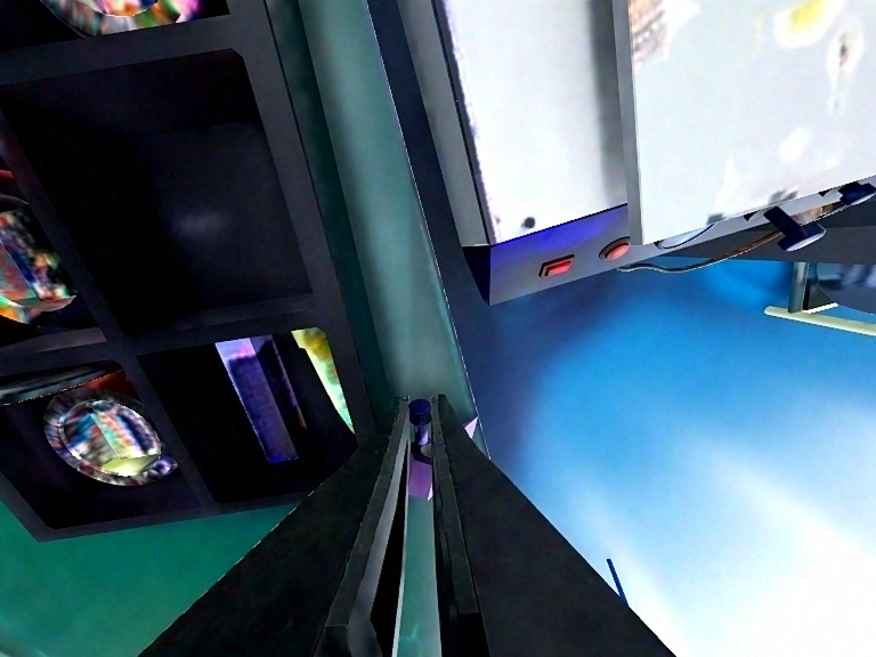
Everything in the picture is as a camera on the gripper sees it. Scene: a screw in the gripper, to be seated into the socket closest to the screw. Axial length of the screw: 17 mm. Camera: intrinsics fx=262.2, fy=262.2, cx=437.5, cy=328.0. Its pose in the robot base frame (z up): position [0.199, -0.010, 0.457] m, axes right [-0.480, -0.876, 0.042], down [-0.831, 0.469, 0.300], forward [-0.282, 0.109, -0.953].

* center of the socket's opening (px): (429, 450)
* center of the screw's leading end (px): (421, 441)
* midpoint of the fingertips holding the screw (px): (420, 409)
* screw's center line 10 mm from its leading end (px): (420, 420)
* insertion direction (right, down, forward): [-0.19, 0.94, 0.29]
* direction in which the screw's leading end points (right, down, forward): [0.00, 0.93, 0.38]
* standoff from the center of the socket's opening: 0.2 cm
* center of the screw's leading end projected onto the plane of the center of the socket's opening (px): (420, 445)
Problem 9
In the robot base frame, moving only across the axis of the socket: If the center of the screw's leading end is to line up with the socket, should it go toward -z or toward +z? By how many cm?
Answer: +z, 0.2 cm
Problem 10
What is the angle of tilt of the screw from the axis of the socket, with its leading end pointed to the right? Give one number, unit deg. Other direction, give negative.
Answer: 10
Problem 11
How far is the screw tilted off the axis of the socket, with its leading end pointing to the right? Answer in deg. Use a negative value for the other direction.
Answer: 10
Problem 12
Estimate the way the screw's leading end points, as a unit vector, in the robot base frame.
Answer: [-0.87, 0.48, -0.08]
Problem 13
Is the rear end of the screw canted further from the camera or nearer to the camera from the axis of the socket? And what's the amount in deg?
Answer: nearer, 6°
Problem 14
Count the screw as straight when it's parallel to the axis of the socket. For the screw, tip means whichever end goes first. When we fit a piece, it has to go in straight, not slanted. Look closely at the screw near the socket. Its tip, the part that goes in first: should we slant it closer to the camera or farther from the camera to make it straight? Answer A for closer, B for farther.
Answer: A
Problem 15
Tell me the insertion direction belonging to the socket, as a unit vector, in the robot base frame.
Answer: [-0.77, 0.64, 0.00]
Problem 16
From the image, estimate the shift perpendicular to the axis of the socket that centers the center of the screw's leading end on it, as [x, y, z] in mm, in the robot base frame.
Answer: [-2.2, -2.7, 1.7]
